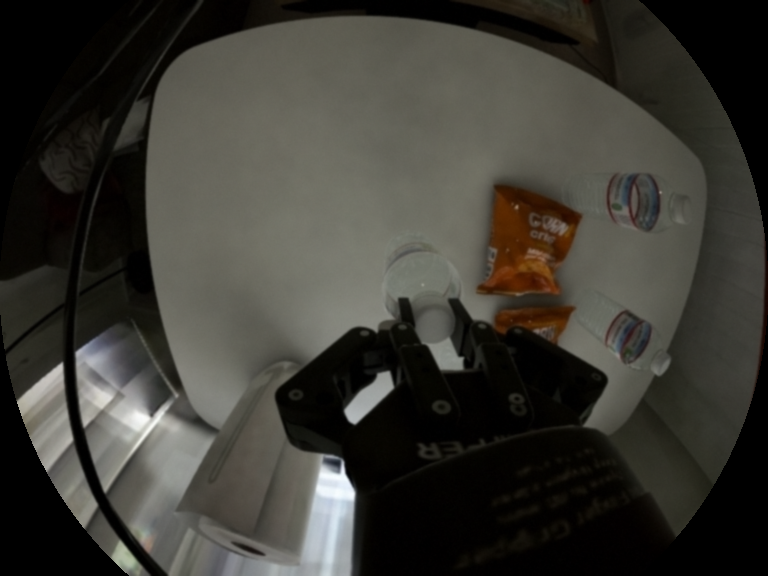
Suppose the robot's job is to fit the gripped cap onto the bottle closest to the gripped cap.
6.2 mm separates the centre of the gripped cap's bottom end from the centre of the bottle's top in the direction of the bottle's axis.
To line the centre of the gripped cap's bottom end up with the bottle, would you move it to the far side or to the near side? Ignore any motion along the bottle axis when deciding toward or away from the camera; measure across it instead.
far side

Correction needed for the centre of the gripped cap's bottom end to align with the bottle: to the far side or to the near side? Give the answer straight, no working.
far side

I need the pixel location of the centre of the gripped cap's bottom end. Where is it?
[429, 314]

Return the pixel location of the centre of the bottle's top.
[428, 312]

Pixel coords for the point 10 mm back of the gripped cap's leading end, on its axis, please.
[431, 321]

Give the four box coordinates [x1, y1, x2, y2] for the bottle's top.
[406, 291, 451, 332]

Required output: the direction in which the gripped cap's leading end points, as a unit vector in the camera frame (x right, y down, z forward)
[0.00, -0.36, 0.93]

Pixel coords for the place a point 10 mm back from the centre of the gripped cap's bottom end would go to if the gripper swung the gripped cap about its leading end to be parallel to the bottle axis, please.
[431, 321]

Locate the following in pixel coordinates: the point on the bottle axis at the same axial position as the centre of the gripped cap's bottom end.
[430, 316]

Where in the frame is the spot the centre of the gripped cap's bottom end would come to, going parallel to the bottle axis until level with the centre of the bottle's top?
[427, 310]
